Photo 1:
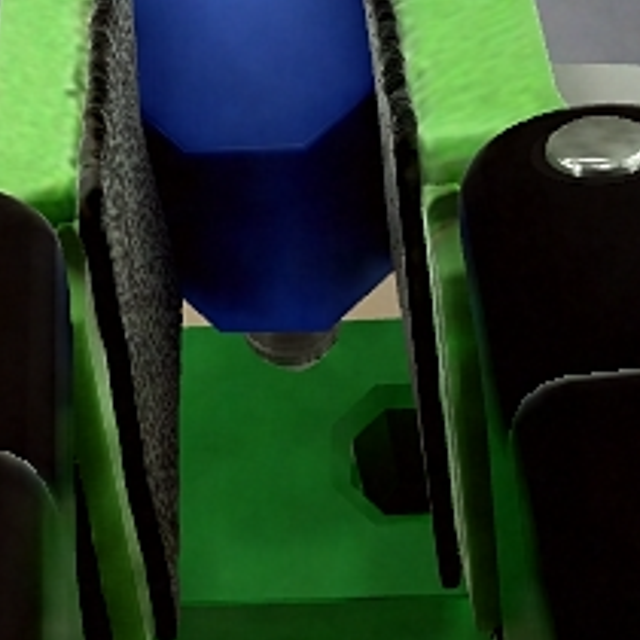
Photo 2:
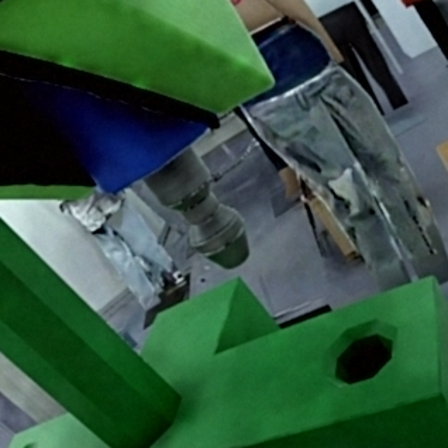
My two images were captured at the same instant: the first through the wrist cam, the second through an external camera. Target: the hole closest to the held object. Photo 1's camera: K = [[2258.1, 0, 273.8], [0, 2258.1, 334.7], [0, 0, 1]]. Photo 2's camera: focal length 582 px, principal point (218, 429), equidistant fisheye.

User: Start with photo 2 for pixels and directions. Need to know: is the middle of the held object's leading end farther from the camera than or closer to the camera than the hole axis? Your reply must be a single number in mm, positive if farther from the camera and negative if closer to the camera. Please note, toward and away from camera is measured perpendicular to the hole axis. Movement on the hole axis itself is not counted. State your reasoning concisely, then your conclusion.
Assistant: Photo 2: bottom at (238, 261), hole at (359, 351)
Photo 1: bottom at (295, 348), hole at (407, 453)
Let g be the gap along the axis, d the offset away from photo 2's camera, and s the offset to the right in photo 2
s ≈ -5.8 mm
In photo 2 it looks 18.0 mm out along the axis: 0.8 g + 0.59 d + 0.03 s = 18.0
In photo 1 it looks 8.6 mm out along the axis: 0.4 g + 0.87 d + 0.3 s = 8.6
Solving: g = 21.1 mm, d = 2.2 mm
Final answer: 2.2

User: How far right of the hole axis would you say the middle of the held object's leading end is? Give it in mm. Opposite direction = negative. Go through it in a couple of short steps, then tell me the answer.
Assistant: Bottom at (238, 261), hole at (359, 351)
Gap along the axis ≈ 20.8 mm
Pushed straight in, it lands at (320, 367)
Its miss has a component of 40.6 px left
Scale that way ≈ 6.95 px/mm
Offset = 40.6 / 6.95 = 5.8 mm
Final answer: -5.8

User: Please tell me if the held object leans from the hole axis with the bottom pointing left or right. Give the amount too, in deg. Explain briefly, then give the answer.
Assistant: Bottom at (238, 261)
20 mm back along its center line: (145, 134)
If it were straight, that would be at (136, 140)
The difference has a component of 10.1 px right
At about 8.69 px/mm, that's 10.1 / 8.69 = 1.2 mm
Its top leans asin(1.2 / 20) = 3° that way, so its bottom points left
Final answer: Left, 3 degrees
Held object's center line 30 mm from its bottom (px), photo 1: (260, 112)
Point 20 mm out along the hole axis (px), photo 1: (385, 341)
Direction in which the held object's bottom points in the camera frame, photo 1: [0.08, 0.47, 0.88]
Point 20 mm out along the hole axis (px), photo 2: (283, 244)
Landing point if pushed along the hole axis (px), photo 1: (327, 464)
